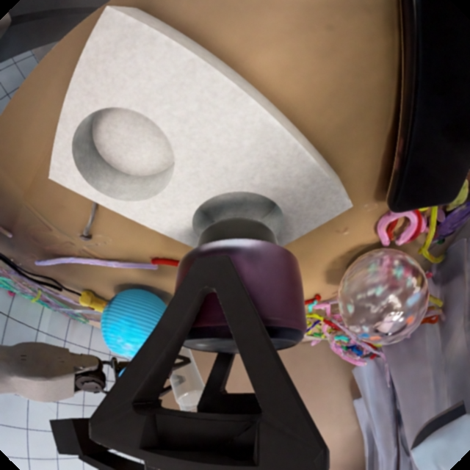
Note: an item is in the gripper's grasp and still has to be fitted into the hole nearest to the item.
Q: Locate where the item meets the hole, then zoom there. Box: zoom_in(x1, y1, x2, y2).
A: zoom_in(160, 150, 310, 300)
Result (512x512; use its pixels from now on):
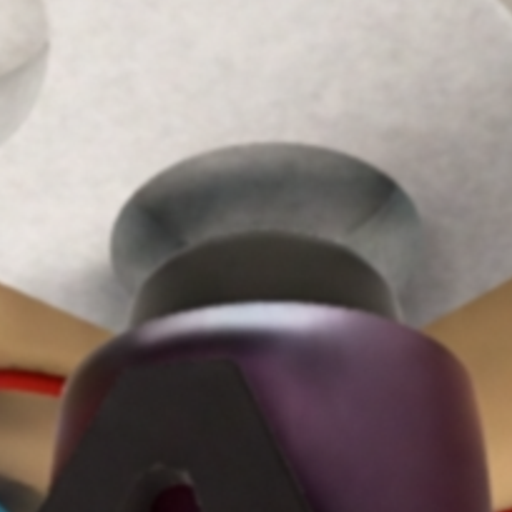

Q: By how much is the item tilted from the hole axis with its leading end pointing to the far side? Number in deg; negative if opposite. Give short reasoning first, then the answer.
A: Leading end at [263, 307]
20 mm back along its center line: [263, 404]
If it were straight, that would be at [265, 403]
The difference has a component of 0.3 px to the far side
At about 2.77 px/mm, that's 0.3 / 2.77 = 0.1 mm
Its tail end leans asin(0.1 / 20) = 0° that way
So: 0

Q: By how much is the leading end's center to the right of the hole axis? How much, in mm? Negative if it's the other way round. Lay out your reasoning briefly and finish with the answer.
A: Leading end at [263, 307], hole at [266, 258]
Gap along the axis ≈ 3.1 mm
Pushed straight in, it lands at [263, 293]
Its miss has a component of 4.3 px left
Scale that way ≈ 5.57 px/mm
Offset = 4.3 / 5.57 = 0.8 mm
So: -0.8

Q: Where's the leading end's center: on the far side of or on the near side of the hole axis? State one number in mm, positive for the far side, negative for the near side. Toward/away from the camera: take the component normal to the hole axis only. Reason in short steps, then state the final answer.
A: Leading end at [263, 307], hole at [266, 258]
Gap along the axis ≈ 3.1 mm
Pushed straight in, it lands at [263, 293]
Its miss has a component of 34.6 px to the far side
Scale that way ≈ 3.39 px/mm
Offset = 34.6 / 3.39 = 10.2 mm
So: 10.2

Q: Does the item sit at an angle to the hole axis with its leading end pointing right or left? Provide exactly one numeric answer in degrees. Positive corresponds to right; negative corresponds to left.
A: 1

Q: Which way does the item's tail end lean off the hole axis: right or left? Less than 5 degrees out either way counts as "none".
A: none
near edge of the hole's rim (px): [263, 140]
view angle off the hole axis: 51 degrees
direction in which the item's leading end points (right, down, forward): [0.00, -0.80, 0.59]
